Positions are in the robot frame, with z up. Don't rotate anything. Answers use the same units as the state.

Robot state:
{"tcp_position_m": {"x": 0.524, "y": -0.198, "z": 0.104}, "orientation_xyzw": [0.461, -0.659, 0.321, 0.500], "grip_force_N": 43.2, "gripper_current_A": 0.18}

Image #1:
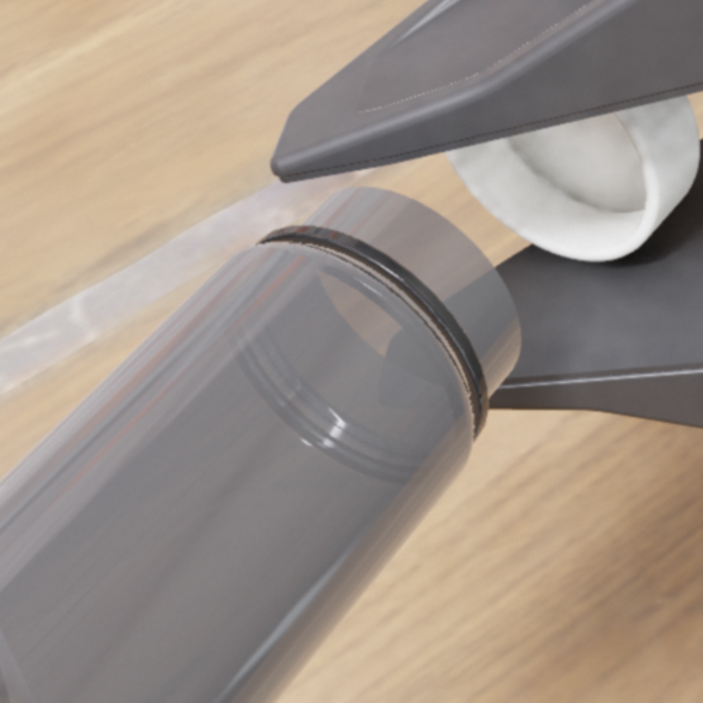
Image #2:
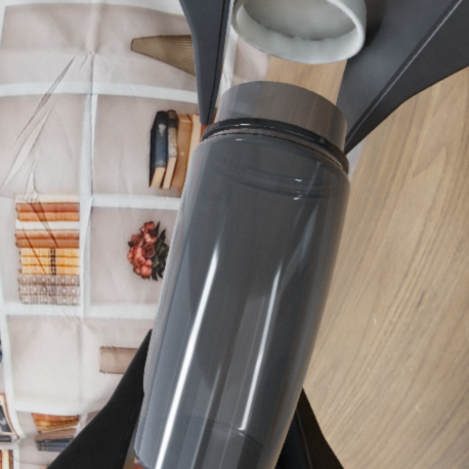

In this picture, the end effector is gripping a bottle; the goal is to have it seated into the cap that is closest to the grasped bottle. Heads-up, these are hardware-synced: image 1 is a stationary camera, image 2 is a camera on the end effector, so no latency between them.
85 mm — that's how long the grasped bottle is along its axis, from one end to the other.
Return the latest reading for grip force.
43.2 N
